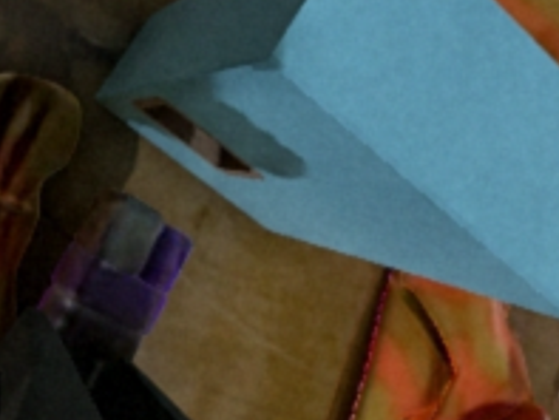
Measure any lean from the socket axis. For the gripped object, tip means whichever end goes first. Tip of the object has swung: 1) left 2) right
1
